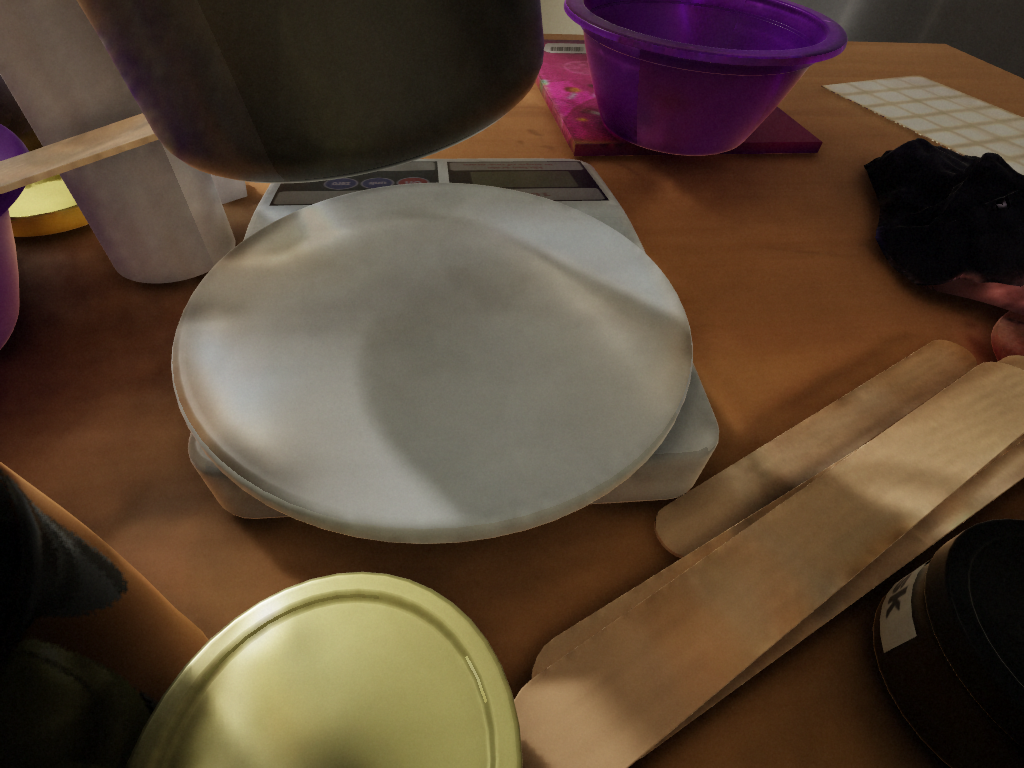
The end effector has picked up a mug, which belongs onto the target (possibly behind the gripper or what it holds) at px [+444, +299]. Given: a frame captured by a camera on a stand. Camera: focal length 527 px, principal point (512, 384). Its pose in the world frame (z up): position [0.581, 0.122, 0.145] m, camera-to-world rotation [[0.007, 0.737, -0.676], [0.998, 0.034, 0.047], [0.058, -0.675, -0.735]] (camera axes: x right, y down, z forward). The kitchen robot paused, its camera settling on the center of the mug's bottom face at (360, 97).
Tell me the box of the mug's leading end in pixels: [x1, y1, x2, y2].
[182, 36, 535, 188]
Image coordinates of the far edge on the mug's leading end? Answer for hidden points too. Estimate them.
(362, 43)
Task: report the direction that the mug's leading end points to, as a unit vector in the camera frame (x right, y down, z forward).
[0.11, 0.65, 0.75]
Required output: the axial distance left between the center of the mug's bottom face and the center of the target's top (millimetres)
54.5 mm
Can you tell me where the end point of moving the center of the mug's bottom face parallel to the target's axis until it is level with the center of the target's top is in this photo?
(386, 276)
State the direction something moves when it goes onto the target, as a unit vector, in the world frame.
[0.00, 0.00, -1.00]
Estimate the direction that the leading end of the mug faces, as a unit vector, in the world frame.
[-0.03, 0.17, -0.99]
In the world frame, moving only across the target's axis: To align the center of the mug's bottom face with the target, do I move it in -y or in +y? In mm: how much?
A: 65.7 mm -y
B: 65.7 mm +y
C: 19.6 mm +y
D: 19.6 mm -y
C
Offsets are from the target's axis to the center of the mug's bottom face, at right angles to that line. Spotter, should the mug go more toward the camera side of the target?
Yes
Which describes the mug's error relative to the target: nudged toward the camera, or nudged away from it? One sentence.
It's nudged away from the camera.
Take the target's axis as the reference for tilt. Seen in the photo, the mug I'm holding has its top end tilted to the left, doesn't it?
Yes
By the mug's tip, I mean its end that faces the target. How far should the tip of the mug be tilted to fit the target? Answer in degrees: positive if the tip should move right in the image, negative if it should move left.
-9.8°
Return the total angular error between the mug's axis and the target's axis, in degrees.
9.8°
